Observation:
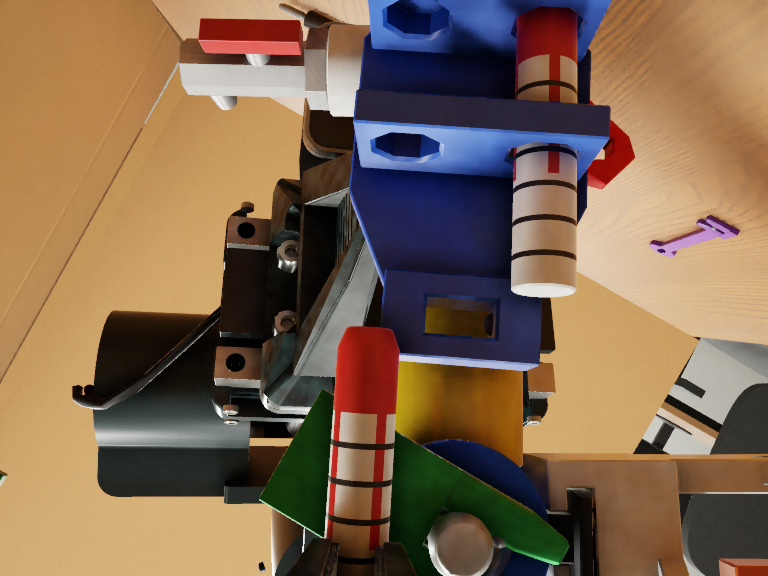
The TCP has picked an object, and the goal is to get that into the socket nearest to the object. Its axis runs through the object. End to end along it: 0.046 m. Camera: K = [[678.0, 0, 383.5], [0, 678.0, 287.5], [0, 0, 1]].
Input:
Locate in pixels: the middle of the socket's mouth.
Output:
(407, 147)
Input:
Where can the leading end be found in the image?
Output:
(369, 327)
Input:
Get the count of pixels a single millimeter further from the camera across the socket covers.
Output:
2.6
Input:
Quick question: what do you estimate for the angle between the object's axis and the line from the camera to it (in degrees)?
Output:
87
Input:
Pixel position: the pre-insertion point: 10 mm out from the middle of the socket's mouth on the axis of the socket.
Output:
(402, 212)
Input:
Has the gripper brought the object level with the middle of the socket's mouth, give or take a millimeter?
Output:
No
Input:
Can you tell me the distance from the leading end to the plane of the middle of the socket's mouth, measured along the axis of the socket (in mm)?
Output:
27
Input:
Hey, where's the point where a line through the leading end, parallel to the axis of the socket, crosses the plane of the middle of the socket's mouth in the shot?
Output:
(382, 153)
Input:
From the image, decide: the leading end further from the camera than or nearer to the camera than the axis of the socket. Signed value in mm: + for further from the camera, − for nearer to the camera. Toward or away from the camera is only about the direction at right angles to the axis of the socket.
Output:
3
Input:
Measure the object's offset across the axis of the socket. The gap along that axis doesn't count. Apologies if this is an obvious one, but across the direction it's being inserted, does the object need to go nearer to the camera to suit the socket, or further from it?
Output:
nearer
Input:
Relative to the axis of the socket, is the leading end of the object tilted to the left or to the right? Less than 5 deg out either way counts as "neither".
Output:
neither
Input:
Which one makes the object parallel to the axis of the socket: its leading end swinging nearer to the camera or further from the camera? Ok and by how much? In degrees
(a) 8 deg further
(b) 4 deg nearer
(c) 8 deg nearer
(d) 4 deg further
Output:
d
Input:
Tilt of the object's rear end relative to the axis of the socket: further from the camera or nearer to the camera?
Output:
Further
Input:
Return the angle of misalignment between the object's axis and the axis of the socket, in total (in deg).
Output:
4
